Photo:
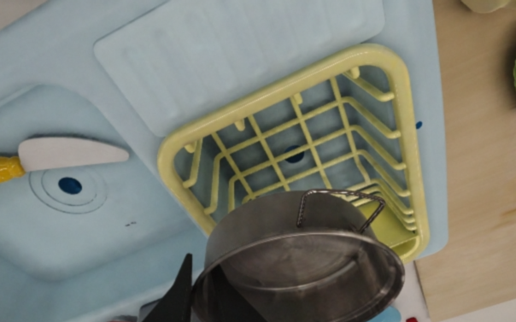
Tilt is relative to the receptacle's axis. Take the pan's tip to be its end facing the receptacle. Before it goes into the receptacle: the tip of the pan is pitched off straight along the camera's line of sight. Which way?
Toward the lens

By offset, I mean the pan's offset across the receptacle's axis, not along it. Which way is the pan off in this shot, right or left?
It's off to the left.

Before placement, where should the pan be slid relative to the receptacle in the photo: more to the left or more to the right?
It should be slid more to the right.

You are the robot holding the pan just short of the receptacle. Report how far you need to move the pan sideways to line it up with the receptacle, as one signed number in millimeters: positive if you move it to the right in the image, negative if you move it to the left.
+21.2 mm

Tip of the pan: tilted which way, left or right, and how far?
3° to the right

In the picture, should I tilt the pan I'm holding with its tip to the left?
Yes

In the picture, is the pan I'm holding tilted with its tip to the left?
No

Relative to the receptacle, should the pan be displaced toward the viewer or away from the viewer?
Away from the viewer

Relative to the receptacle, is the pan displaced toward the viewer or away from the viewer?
Toward the viewer

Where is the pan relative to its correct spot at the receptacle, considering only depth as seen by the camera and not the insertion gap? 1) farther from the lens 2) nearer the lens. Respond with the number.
2
